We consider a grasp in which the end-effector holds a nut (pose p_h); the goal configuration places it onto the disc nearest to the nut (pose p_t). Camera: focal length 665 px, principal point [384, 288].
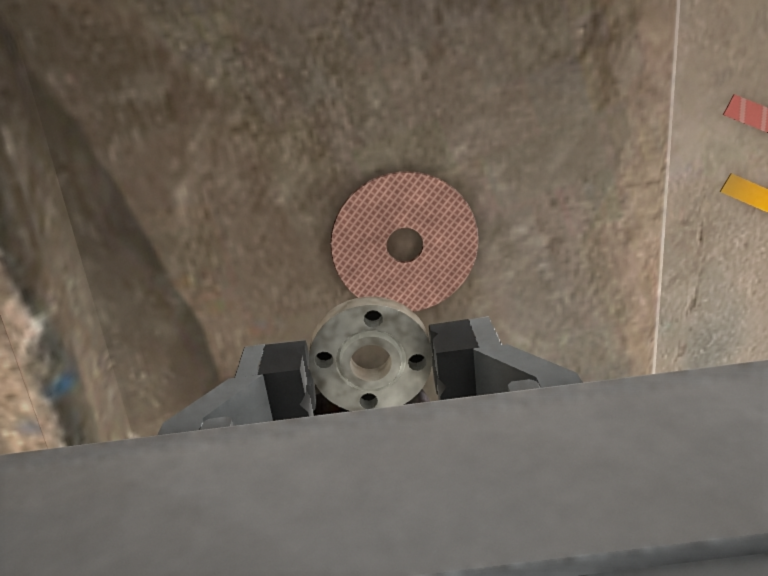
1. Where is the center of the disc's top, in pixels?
[405, 245]
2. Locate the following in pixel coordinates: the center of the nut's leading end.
[370, 351]
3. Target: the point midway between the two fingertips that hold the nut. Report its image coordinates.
[370, 354]
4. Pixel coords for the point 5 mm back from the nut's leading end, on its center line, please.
[370, 361]
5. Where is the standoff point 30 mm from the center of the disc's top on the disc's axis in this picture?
[411, 270]
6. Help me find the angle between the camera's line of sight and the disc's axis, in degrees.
19°
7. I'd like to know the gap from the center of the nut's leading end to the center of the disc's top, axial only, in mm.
124.1 mm
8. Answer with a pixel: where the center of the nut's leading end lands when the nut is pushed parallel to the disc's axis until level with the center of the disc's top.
[361, 212]
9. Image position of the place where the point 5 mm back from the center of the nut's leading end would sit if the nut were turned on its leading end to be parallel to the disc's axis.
[370, 361]
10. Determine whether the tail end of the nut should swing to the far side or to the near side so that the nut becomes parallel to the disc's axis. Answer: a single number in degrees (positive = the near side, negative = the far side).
0
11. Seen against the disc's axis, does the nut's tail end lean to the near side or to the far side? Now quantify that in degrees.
0°
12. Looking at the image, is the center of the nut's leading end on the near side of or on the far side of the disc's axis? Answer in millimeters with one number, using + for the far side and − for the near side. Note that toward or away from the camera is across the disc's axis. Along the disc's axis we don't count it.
-17.6
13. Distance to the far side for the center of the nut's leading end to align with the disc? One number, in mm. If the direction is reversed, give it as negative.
17.6
